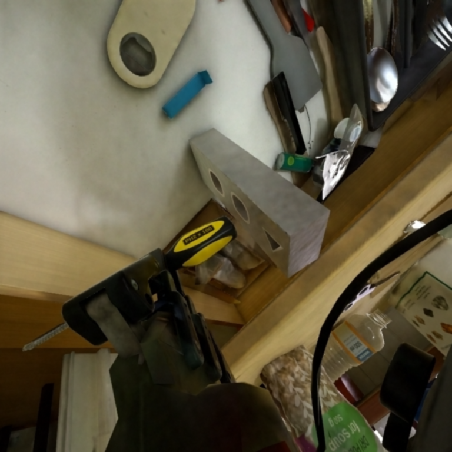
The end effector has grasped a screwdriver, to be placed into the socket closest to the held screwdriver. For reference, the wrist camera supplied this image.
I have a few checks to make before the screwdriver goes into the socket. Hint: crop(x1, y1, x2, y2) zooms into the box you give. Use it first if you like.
crop(150, 150, 300, 300)
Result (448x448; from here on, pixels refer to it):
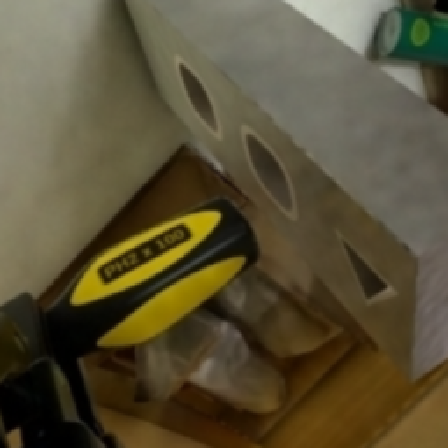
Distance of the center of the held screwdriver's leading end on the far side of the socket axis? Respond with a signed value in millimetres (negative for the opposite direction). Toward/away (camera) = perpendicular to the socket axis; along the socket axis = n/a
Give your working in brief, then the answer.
Leading end at (246, 224), socket at (268, 173)
Gap along the axis ≈ 17.3 mm
Pushed straight in, it lands at (291, 197)
Its miss has a component of 7.0 px closer to the camera
Scale that way ≈ 0.84 px/mm
Offset = 7.0 / 0.84 = 8.3 mm
Answer: -8.3
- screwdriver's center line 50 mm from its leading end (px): (109, 305)
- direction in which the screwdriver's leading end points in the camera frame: [0.85, -0.50, 0.16]
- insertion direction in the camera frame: [0.85, -0.50, 0.17]
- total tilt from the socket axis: 1°
